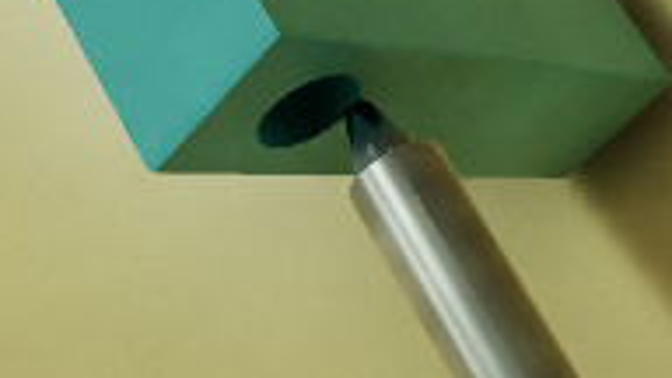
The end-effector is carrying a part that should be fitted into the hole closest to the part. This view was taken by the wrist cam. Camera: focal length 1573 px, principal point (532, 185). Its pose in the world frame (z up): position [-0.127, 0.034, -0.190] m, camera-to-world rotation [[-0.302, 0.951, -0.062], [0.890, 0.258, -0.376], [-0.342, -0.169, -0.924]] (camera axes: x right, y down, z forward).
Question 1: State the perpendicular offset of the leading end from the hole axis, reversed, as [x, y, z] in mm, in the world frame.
[2.1, -1.7, 3.0]
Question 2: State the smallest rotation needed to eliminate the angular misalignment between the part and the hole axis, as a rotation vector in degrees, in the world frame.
[-1, 1, 0]
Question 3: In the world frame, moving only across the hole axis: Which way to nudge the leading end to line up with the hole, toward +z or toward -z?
+z
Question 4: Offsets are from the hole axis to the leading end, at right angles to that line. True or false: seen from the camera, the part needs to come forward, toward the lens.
True
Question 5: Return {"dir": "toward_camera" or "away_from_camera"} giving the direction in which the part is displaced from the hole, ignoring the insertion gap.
{"dir": "away_from_camera"}
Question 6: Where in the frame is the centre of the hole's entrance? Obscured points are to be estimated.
(309, 111)
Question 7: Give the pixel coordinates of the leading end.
(353, 102)
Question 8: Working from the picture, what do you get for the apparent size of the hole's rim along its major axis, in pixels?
117 px
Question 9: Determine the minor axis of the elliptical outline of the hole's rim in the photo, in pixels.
51 px
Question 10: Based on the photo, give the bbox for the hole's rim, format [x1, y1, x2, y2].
[256, 74, 360, 147]
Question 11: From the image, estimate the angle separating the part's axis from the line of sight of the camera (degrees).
63°
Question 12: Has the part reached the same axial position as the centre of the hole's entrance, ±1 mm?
Yes
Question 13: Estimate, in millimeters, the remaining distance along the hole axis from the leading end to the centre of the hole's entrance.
0.3 mm
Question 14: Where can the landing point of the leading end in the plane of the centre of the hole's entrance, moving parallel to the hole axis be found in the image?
(352, 100)
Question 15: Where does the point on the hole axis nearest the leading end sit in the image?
(310, 114)
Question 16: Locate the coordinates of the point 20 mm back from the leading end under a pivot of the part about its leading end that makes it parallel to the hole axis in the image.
(476, 305)
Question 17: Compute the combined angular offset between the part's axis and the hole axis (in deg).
1°
